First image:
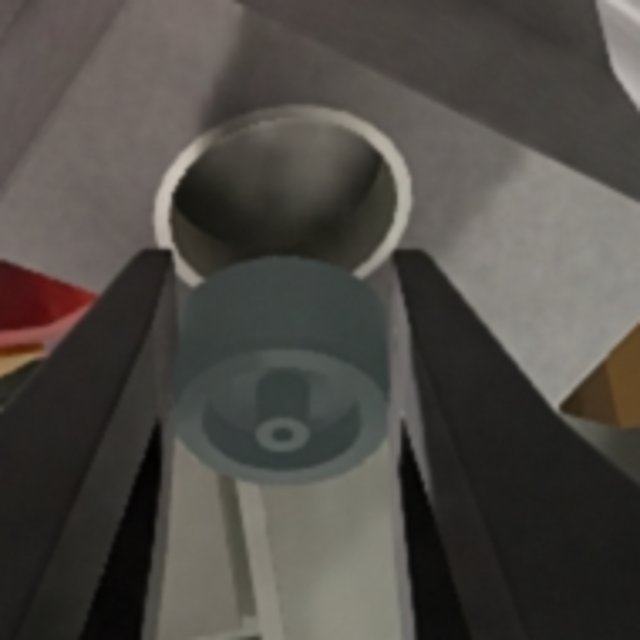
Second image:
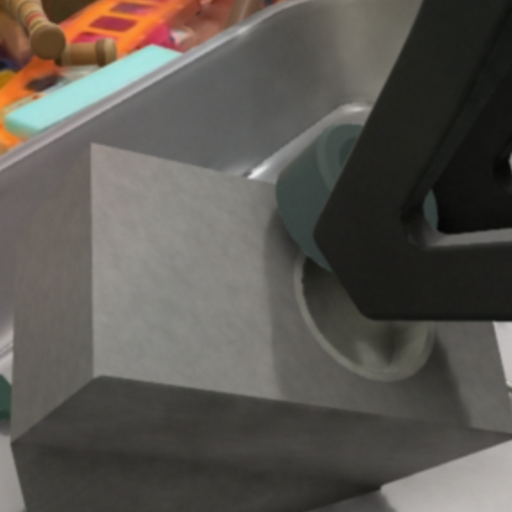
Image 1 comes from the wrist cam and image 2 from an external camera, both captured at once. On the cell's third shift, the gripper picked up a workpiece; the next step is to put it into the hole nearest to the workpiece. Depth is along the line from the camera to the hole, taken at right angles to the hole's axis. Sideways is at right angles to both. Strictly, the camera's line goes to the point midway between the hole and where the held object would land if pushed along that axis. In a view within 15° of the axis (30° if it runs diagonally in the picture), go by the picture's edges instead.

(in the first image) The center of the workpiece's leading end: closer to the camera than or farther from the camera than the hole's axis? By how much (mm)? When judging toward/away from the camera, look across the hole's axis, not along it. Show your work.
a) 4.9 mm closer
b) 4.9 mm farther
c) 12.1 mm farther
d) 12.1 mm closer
The first image: leading end at (283, 327), hole at (284, 212)
The second image: leading end at (331, 221), hole at (365, 300)
Let g be the gap along the axis, d the offset away from the first image's camera, and s the offset to the right in the first image
s ≈ -2.3 mm
In the first image it looks 10.9 mm out along the axis: 0.65 g + 0.76 d + 0.01 s = 10.9
In the second image it looks -12.3 mm across the axis (down is positive): -0.99 d + 0.15 s = -12.3
Solving: g = 2.7 mm, d = 12.1 mm
So: c
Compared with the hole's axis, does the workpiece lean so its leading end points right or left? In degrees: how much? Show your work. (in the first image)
Leading end at (283, 327)
10 mm back along its center line: (282, 411)
If it were straight, that would be at (298, 406)
The difference has a component of 16.3 px left
At about 10.94 px/mm, that's 16.3 / 10.94 = 1.5 mm
Its back end leans asin(1.5 / 10) = 9° that way, so its leading end points right
So: right, 9°
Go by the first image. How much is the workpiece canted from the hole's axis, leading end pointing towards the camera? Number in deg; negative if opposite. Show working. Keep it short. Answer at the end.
Leading end at (283, 327)
10 mm back along its center line: (282, 411)
If it were straight, that would be at (298, 406)
The difference has a component of 3.1 px farther from the camera
At about 7.46 px/mm, that's 3.1 / 7.46 = 0.4 mm
Its back end leans asin(0.4 / 10) = 2° that way, so its leading end points closer to the camera
So: 2
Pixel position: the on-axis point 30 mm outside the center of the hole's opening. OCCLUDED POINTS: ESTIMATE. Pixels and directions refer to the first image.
(338, 470)
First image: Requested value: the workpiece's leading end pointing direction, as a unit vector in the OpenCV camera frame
[-0.01, -0.57, 0.82]
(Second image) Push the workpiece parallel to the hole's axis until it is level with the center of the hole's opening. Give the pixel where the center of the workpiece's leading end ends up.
(320, 229)
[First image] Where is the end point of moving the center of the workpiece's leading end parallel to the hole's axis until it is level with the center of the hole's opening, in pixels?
(279, 307)
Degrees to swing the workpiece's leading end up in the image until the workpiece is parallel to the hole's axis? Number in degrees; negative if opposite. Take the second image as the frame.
3
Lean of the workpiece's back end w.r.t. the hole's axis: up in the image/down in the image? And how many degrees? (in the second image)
up, 3°
